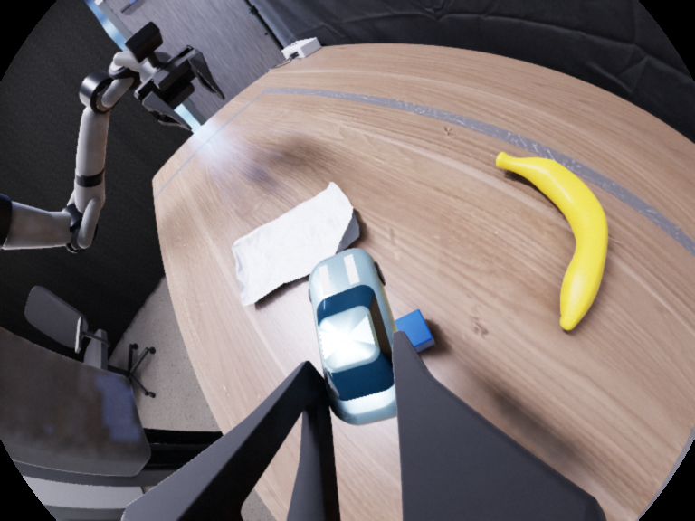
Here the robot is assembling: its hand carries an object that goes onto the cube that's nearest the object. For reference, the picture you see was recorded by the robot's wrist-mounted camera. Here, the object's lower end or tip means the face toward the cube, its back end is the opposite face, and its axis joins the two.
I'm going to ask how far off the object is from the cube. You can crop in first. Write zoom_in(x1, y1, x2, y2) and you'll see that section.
zoom_in(210, 230, 460, 480)
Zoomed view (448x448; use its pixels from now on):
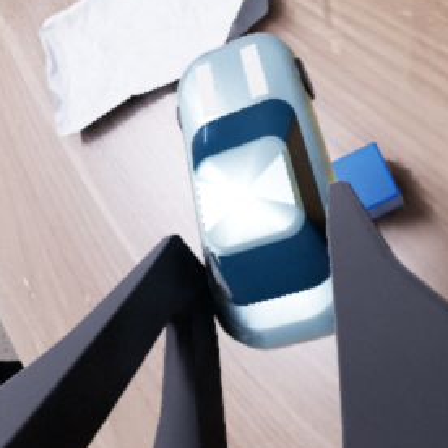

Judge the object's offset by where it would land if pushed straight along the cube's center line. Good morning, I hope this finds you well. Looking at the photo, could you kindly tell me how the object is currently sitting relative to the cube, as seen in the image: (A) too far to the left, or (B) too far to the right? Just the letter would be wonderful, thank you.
A

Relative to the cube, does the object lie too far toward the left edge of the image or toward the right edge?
It lies too far toward the left edge.

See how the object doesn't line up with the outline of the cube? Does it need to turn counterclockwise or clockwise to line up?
counterclockwise

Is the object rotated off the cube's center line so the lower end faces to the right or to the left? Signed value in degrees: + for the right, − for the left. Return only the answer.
0.1

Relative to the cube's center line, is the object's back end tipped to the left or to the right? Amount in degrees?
0.1 deg left

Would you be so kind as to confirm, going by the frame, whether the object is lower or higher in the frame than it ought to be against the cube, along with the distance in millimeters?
Lower, 21 mm

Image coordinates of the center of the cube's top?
(359, 180)

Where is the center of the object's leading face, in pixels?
(271, 187)

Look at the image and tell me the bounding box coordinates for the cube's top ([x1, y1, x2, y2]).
[319, 139, 401, 222]

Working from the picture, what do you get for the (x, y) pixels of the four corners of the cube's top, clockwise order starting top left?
(319, 167), (374, 139), (401, 193), (343, 222)

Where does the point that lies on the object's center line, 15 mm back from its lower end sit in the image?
(248, 169)

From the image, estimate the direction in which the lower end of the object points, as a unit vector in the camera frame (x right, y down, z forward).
[0.37, 0.49, 0.79]

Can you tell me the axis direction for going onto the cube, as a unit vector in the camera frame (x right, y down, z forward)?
[0.37, 0.45, 0.81]

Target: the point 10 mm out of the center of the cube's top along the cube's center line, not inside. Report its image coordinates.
(355, 174)

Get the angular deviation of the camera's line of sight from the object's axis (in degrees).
24.3

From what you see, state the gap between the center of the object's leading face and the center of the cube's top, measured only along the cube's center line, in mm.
88

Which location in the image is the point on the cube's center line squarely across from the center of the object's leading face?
(302, 99)

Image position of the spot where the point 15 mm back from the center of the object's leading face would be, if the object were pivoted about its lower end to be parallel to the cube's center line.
(248, 172)

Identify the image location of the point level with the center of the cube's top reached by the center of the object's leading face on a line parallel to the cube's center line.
(342, 232)
